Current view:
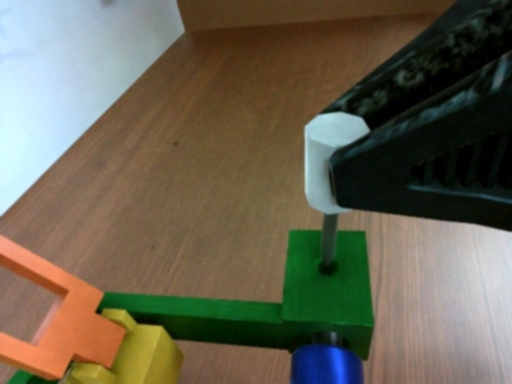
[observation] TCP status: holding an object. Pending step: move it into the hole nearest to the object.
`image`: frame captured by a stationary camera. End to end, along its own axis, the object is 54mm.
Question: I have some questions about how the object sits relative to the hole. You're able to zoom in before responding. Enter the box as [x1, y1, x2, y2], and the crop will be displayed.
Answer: [280, 190, 380, 290]
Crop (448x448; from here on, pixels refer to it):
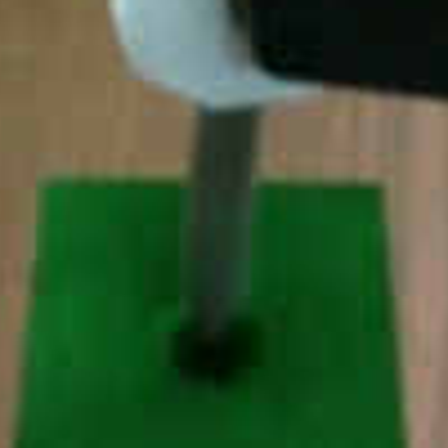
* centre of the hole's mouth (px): (207, 340)
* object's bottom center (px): (210, 329)
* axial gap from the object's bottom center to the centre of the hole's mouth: 1.2 mm
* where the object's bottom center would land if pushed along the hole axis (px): (211, 338)

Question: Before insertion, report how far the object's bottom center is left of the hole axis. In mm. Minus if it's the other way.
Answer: -0.3

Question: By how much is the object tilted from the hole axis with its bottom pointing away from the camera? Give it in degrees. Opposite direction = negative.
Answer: -1

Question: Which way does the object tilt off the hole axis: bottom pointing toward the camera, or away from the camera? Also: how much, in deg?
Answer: toward, 1 deg

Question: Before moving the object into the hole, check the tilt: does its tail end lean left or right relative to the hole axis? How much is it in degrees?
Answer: right, 3 deg

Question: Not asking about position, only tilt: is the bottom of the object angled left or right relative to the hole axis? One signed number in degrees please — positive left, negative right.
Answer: +3
